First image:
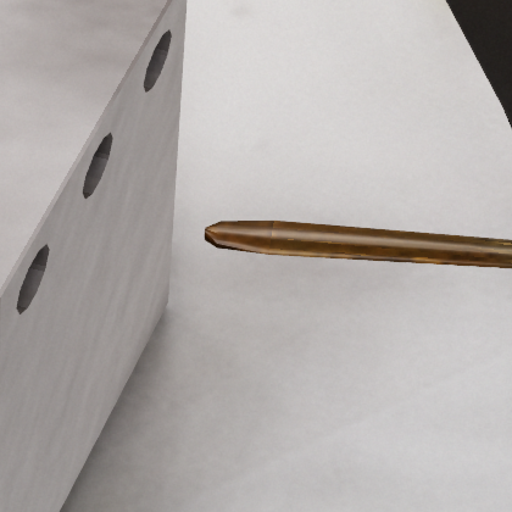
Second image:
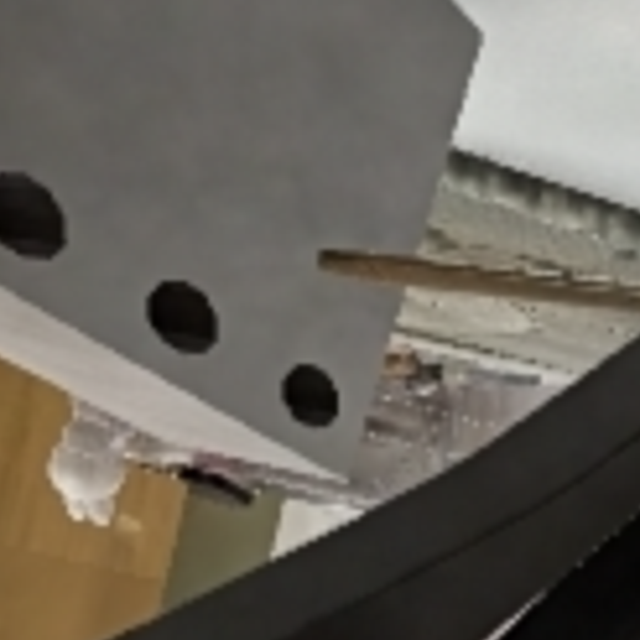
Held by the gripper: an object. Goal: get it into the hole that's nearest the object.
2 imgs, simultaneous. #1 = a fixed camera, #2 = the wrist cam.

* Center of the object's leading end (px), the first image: (204, 233)
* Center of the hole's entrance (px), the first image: (97, 166)
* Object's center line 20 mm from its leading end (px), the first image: (342, 242)
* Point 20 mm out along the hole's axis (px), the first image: (230, 198)
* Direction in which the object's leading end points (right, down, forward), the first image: [-1.00, -0.06, 0.04]
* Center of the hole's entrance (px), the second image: (183, 317)
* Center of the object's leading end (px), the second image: (324, 261)
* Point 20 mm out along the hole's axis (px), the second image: (332, 340)
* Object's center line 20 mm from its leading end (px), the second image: (466, 279)
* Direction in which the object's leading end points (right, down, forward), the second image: [-0.70, -0.05, 0.71]
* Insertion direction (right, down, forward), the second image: [-0.83, -0.07, 0.55]
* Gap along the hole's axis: 16.4 mm
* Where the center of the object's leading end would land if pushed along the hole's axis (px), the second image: (203, 247)
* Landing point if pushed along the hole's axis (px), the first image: (97, 207)

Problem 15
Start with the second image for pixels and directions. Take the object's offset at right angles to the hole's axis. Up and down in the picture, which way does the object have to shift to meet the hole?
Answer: Down

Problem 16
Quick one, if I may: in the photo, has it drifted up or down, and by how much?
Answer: Up, 8.0 mm

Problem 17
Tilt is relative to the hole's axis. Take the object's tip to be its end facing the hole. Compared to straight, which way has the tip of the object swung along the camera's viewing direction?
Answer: Away from the camera

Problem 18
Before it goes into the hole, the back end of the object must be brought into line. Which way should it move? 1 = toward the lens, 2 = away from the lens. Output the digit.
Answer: 2

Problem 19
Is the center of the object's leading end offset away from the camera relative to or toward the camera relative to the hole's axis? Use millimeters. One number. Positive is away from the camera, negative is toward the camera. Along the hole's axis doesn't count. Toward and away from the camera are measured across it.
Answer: 1.7

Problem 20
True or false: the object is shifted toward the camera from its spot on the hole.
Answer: False

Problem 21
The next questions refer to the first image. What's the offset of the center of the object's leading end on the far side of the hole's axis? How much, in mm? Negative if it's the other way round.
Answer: 5.7

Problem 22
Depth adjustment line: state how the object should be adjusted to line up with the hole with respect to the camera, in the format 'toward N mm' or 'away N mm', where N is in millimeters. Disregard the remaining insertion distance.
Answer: toward 5.7 mm
